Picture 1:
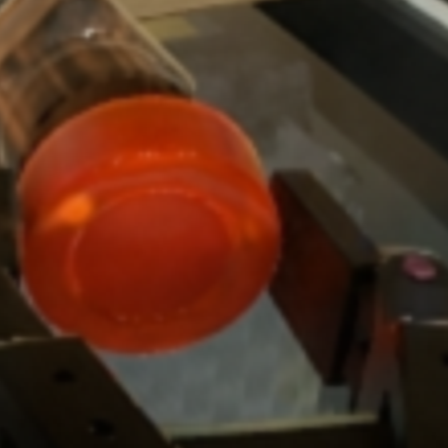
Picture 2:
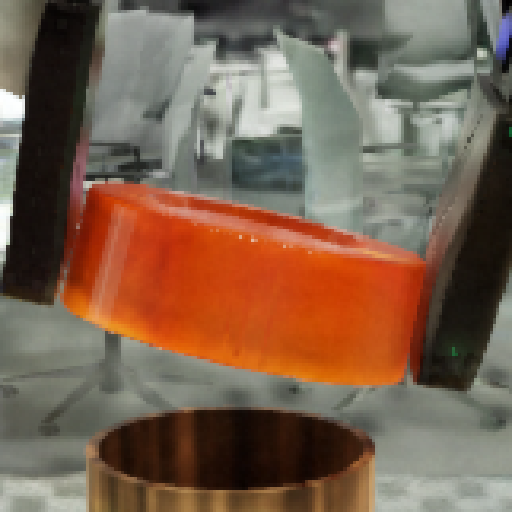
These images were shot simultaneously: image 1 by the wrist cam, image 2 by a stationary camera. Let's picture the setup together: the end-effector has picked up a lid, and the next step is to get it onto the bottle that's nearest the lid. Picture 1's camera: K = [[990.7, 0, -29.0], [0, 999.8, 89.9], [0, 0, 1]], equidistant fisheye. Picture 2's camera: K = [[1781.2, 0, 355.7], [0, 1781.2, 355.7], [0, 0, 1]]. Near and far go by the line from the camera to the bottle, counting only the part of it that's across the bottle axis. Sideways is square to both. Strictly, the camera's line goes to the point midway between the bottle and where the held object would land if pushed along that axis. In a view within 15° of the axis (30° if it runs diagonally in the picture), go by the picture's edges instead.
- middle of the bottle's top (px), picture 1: [113, 163]
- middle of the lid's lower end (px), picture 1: [140, 205]
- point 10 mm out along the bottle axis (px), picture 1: [133, 190]
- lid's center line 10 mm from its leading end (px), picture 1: [149, 241]
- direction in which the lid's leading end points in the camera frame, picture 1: [0.00, -0.51, 0.86]
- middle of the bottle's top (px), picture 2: [232, 446]
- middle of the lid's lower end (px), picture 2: [233, 337]
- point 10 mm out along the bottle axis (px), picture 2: [232, 371]
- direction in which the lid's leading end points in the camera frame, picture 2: [-0.23, 0.96, 0.15]
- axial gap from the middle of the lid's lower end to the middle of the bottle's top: 14.3 mm
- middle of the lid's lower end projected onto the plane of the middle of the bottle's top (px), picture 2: [233, 444]
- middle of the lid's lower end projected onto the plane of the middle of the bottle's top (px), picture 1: [112, 165]
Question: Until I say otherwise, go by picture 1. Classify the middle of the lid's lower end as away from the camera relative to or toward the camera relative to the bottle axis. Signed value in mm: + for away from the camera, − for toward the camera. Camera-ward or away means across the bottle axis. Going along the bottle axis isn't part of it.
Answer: 0.3
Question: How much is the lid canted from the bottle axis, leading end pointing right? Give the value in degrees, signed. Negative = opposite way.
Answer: 13.4
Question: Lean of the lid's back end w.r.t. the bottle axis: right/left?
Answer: left
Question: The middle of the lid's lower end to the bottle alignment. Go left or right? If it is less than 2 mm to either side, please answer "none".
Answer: none
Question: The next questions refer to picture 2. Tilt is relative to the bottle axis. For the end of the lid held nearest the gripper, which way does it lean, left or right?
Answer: right
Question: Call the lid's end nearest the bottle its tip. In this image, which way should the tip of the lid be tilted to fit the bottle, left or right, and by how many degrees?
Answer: Right, 12.9 degrees
